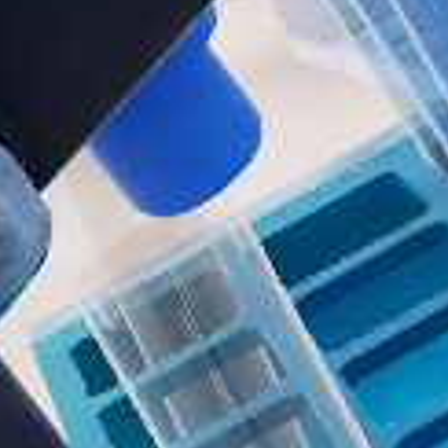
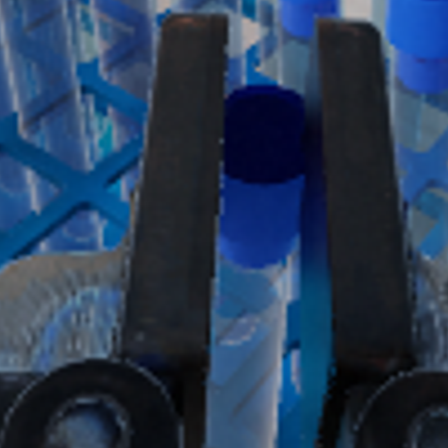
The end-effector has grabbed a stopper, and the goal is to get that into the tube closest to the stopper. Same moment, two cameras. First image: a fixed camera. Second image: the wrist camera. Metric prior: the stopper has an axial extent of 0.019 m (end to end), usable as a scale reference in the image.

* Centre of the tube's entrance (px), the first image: [152, 246]
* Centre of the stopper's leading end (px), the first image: [204, 170]
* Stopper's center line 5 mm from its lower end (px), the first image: [158, 111]
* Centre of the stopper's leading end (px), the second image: [255, 233]
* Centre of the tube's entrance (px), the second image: [236, 282]
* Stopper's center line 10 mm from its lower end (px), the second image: [259, 182]
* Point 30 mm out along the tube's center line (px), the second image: [249, 67]
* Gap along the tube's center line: 2.3 mm
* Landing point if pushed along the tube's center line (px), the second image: [254, 248]
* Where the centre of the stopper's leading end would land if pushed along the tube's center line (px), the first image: [221, 200]
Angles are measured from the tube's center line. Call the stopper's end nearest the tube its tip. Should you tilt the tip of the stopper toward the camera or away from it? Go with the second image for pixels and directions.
toward
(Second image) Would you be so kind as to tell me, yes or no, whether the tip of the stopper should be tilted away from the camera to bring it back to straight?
No
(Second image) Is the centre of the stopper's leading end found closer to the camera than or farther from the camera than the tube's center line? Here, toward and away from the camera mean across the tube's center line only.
Farther
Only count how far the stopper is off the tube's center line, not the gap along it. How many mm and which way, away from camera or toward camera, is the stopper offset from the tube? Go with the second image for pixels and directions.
5.1 mm away from the camera.
